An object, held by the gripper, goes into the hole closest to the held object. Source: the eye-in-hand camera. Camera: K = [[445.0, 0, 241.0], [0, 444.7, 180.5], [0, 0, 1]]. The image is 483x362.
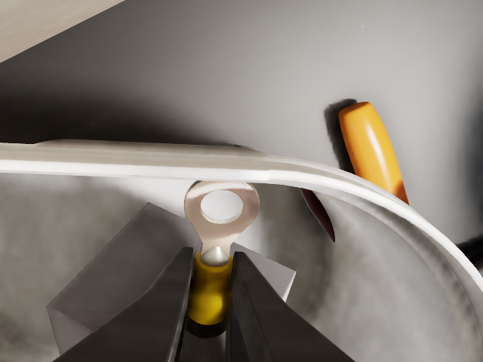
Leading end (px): (207, 306)
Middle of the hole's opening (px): (206, 313)
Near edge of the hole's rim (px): (202, 337)
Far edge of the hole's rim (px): (209, 291)
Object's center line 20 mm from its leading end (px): (214, 255)
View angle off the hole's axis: 31°
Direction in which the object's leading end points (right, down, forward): [-0.14, 0.80, 0.58]
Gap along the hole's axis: 0.8 cm
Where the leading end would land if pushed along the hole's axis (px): (205, 321)
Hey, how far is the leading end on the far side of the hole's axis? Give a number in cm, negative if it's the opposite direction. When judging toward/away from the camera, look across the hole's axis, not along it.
-0.3
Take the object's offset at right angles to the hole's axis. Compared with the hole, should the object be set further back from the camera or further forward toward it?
Further back
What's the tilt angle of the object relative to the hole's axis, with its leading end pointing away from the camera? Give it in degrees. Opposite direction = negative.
-6
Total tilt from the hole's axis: 6°
